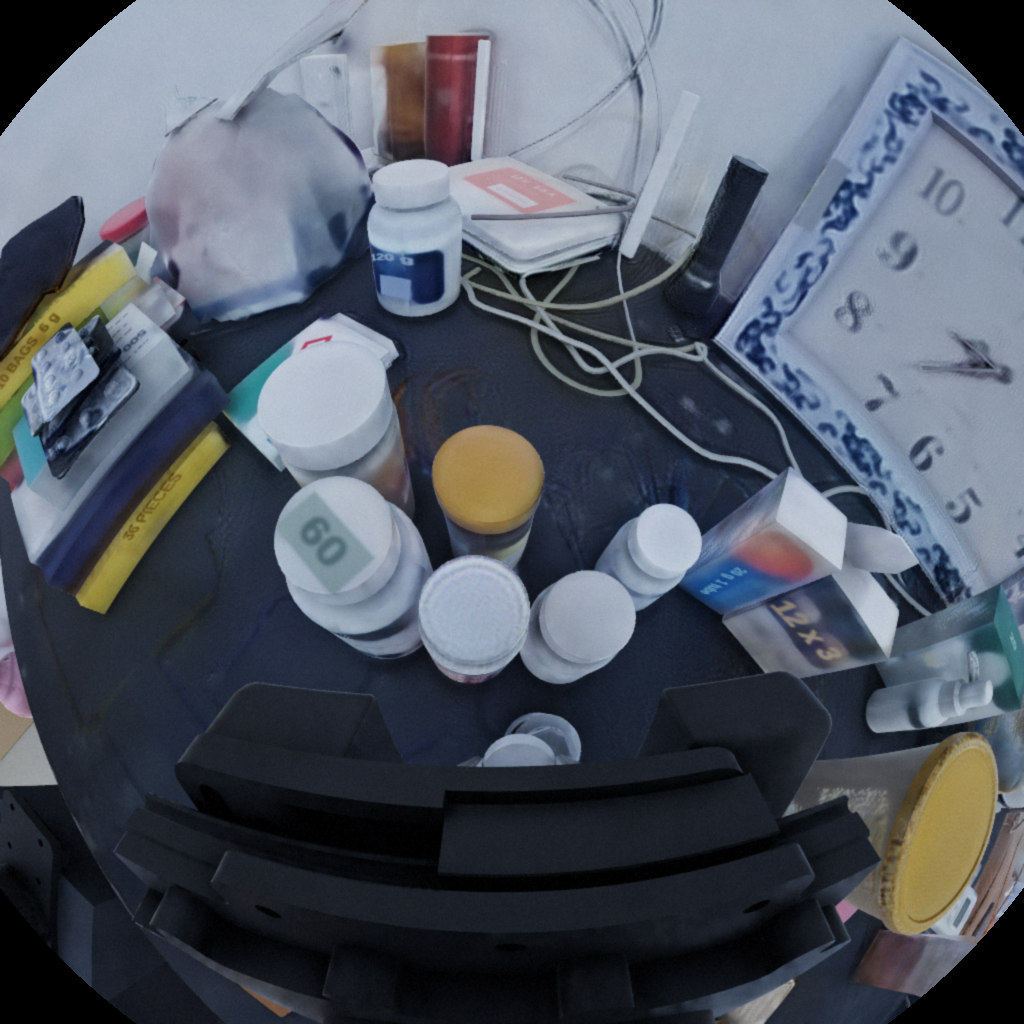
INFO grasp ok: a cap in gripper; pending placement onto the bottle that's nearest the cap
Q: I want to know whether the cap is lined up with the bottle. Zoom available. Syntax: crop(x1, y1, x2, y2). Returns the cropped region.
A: crop(460, 650, 670, 860)
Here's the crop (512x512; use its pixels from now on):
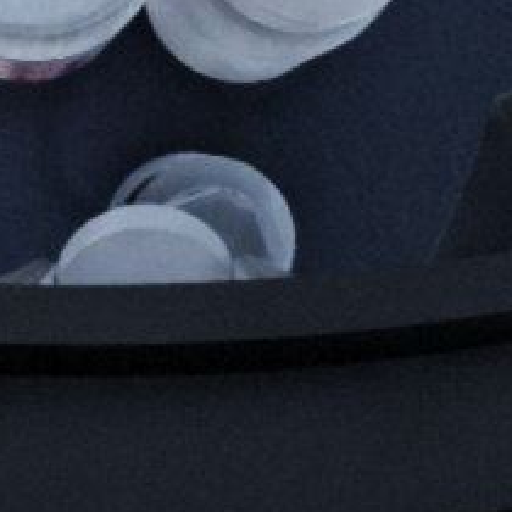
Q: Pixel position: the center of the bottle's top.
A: (219, 255)
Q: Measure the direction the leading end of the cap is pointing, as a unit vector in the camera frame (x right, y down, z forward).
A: [0.01, 0.17, 0.99]
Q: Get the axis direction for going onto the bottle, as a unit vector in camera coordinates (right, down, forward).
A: [-0.09, 0.41, 0.91]
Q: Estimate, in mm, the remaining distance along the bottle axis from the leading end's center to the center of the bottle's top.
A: Can't tell exactly from nearly end-on: probably 2 to 21 mm. A look from the side would settle it.
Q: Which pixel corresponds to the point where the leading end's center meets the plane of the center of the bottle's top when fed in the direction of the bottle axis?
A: (139, 274)
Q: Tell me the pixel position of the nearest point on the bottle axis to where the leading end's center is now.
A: (228, 262)
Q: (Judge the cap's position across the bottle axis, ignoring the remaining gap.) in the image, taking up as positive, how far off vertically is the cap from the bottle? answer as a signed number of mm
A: -2.7 mm
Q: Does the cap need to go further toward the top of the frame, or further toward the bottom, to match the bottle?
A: Further toward the top
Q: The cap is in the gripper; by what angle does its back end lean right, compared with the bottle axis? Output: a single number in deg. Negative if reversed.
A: -6
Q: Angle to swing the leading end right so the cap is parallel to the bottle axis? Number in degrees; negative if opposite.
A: -6
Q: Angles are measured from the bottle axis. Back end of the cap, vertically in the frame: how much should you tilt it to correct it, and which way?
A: 15°, up
